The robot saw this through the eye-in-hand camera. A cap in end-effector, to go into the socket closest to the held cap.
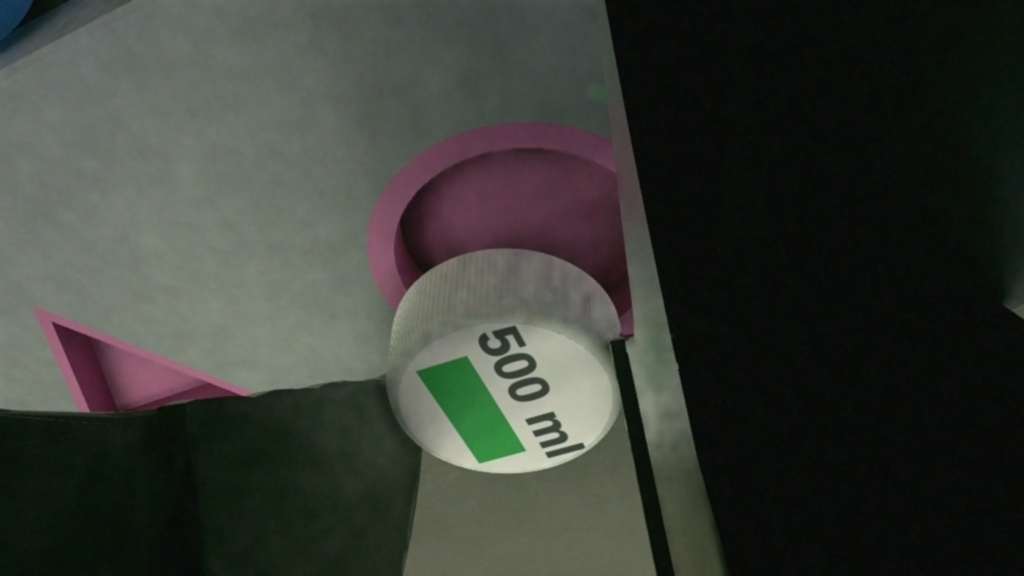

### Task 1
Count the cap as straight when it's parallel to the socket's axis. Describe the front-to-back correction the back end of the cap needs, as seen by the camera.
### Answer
Leaning away from the camera

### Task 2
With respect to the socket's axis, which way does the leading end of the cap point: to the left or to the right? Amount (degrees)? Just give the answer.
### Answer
0°

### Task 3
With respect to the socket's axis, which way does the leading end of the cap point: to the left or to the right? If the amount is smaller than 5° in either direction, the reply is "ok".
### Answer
ok

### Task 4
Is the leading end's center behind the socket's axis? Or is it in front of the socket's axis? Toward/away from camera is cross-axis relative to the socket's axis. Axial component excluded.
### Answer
behind
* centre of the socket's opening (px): [526, 258]
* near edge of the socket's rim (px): [527, 147]
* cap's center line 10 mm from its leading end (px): [505, 390]
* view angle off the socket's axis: 41°
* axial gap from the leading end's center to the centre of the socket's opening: 6.9 mm
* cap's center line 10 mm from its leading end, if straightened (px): [505, 394]
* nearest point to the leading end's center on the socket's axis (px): [526, 292]
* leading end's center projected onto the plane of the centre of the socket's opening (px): [507, 306]
